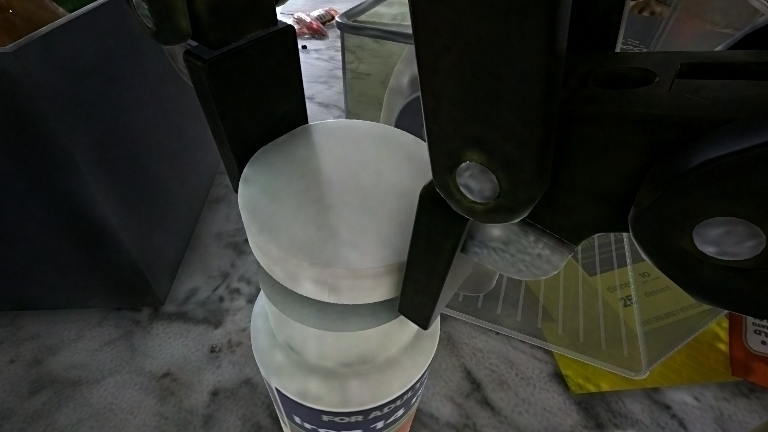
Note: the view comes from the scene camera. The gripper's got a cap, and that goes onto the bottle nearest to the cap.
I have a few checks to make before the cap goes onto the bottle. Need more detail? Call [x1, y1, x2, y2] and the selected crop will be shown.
[190, 80, 540, 430]
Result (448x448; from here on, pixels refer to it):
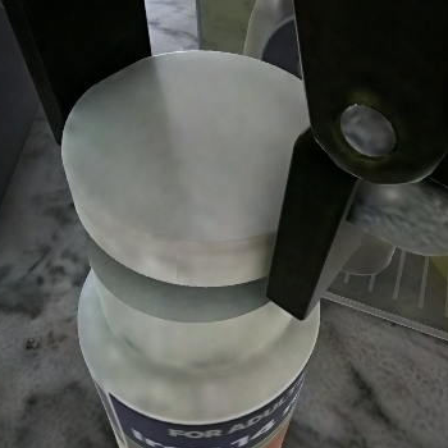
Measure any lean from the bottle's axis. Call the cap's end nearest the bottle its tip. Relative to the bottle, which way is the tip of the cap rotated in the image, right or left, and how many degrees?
Left, 2 degrees
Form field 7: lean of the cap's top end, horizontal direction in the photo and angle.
Right, 2°
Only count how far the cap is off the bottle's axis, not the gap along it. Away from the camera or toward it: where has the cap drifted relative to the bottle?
Away from it
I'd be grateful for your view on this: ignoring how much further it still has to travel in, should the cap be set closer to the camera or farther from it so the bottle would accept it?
closer
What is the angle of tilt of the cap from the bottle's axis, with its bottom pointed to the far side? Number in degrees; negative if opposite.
+4
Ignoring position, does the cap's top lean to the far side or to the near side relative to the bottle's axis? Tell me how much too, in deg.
4° to the near side
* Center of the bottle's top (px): (200, 221)
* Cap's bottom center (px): (207, 172)
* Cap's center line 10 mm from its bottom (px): (209, 132)
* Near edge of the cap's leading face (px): (207, 288)
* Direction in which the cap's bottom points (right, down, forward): [-0.10, 0.67, 0.74]
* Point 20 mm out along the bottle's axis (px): (200, 136)
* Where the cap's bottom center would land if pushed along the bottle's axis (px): (207, 199)
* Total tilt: 5°
